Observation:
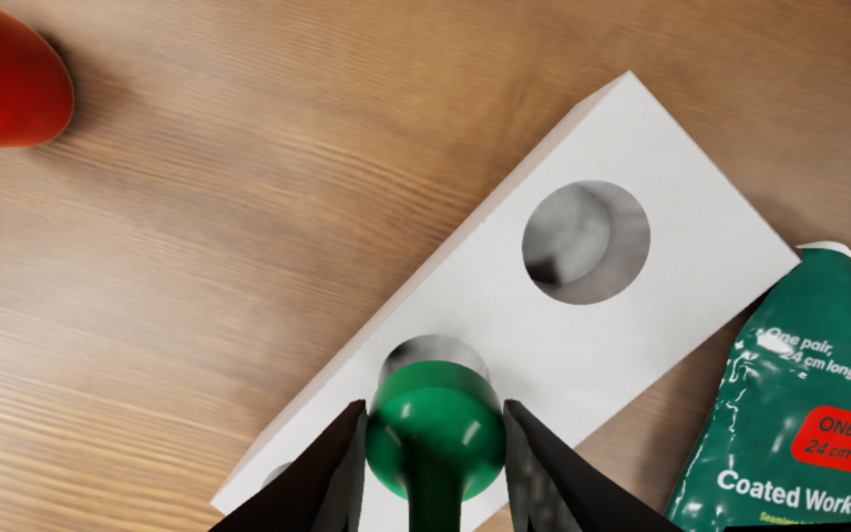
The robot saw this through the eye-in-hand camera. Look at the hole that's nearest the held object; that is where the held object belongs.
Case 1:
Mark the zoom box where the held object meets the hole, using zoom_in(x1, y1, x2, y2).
zoom_in(360, 232, 660, 532)
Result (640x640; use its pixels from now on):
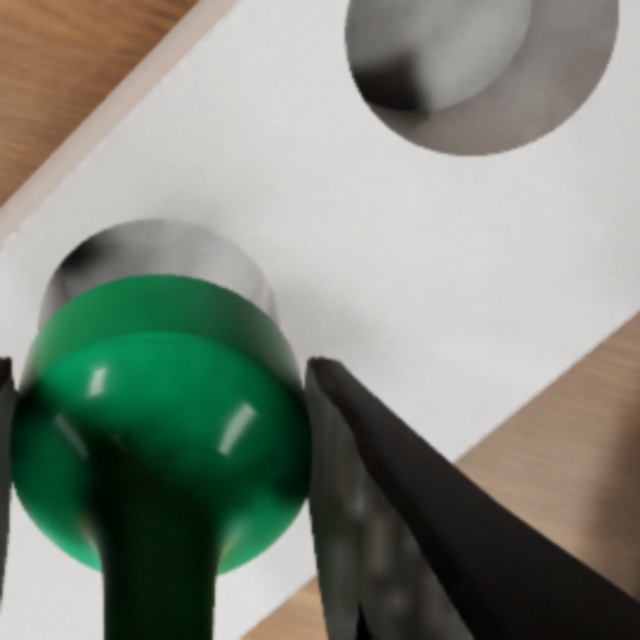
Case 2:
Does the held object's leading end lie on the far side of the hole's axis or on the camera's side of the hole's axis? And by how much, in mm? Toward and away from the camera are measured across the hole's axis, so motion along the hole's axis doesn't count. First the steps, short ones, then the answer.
Leading end at (160, 394), hole at (158, 332)
Gap along the axis ≈ 19.8 mm
Pushed straight in, it lands at (161, 323)
Its miss has a component of 9.2 px towards the camera
Scale that way ≈ 5.28 px/mm
Offset = 9.2 / 5.28 = 1.7 mm
=> camera's side, 1.7 mm
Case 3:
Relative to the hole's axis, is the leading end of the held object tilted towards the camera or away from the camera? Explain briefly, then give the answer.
If it were straight, the held object would be seen about 35° from end-on
It's seen about 41° from end-on
Its rear end leans 41 - 35 = 6° away from the camera, so its leading end points towards the camera
=> towards
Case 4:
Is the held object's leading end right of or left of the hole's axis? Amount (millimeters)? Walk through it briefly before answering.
Leading end at (160, 394), hole at (158, 332)
Gap along the axis ≈ 19.8 mm
Pushed straight in, it lands at (161, 323)
Its miss has a component of 3.3 px right
Scale that way ≈ 5.81 px/mm
Offset = 3.3 / 5.81 = 0.6 mm
=> right, 0.6 mm
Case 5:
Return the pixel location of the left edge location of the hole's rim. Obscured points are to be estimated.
(38, 328)
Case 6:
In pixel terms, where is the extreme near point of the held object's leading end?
(163, 272)
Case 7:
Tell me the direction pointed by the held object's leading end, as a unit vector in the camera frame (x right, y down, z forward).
[0.03, -0.31, 0.95]
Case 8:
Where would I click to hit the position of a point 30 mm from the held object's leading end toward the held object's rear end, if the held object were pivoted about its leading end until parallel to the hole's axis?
(157, 568)
